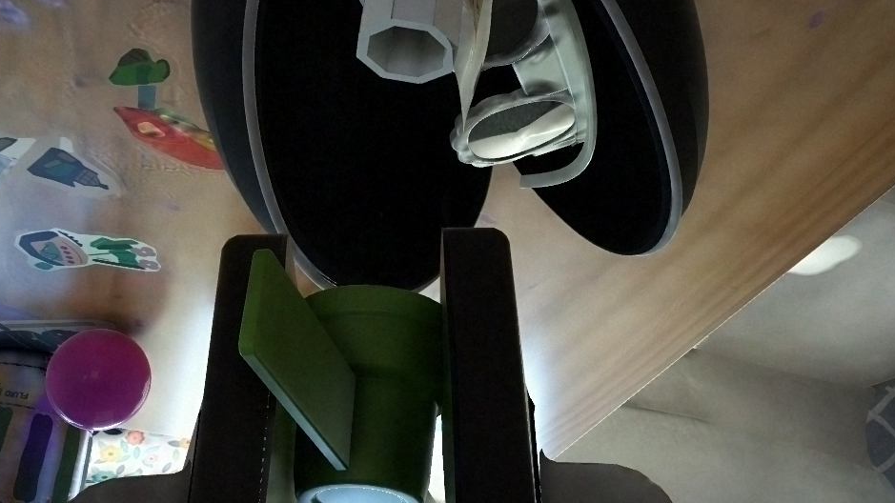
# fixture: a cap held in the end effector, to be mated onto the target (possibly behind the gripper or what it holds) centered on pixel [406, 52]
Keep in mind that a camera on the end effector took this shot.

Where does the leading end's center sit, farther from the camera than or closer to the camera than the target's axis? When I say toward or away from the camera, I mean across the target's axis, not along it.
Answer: Farther
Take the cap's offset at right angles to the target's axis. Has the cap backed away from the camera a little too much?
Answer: Yes
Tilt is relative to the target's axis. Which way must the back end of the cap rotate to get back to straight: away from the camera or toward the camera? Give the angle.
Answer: Away from the camera, 4°
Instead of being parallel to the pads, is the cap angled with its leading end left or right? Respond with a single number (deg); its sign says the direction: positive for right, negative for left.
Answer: +5
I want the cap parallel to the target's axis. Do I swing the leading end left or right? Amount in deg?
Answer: 2° right
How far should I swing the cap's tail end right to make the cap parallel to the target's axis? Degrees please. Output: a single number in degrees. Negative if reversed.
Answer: -2
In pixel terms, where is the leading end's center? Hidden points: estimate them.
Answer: [375, 322]
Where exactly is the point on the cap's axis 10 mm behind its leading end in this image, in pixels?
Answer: [366, 409]
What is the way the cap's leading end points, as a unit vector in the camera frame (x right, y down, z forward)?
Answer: [0.05, -0.85, 0.53]
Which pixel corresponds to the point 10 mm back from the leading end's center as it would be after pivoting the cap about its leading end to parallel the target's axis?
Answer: [363, 411]
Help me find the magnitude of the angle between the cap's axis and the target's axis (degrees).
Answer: 4
